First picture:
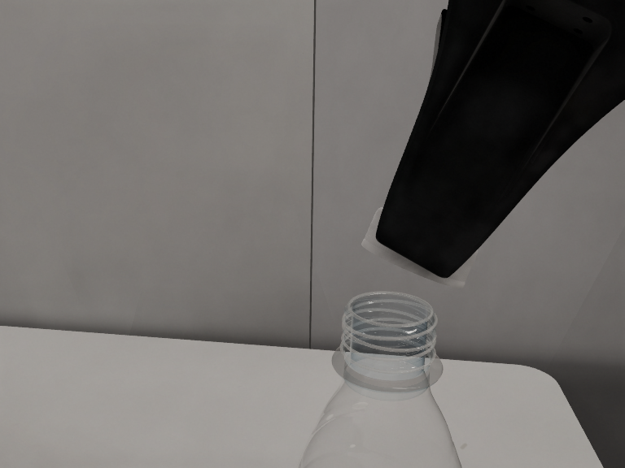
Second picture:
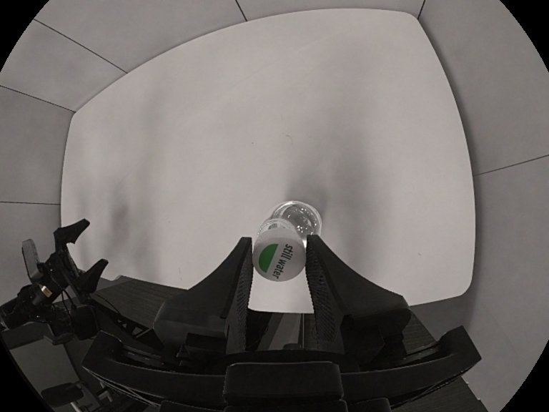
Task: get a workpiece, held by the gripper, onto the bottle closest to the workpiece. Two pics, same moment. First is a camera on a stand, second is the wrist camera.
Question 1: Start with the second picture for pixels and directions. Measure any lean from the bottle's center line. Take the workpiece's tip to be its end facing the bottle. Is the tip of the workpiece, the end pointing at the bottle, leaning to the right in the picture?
No

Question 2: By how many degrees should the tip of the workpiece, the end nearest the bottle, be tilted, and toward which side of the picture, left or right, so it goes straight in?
11° to the right

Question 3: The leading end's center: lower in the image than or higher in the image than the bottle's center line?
Lower

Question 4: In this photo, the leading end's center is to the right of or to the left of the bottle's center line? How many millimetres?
Right, 6 mm

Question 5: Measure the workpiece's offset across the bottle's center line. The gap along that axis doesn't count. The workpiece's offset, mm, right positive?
6 mm

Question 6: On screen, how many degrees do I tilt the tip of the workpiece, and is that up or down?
19°, down

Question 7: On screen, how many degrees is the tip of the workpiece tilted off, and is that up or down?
19°, up
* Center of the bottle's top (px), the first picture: (389,306)
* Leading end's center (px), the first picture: (411,265)
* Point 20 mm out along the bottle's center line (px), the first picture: (393,240)
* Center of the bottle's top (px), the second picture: (274,239)
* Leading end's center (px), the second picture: (279,250)
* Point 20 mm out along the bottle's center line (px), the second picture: (266,244)
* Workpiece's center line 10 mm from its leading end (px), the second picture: (279,259)
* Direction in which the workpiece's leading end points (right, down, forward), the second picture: [0.02, -0.31, 0.95]
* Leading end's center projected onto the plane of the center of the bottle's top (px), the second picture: (282,247)
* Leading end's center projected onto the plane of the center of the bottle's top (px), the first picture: (409,300)

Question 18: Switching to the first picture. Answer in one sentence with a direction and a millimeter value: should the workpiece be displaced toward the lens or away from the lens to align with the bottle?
It should be displaced 6 mm toward the lens.

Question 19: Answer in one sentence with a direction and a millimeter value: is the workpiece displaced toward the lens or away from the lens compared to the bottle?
It is displaced 6 mm away from the lens.

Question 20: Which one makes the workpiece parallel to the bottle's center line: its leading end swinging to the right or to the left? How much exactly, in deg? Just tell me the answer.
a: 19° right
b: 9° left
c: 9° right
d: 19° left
a

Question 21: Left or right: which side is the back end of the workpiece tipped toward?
Right
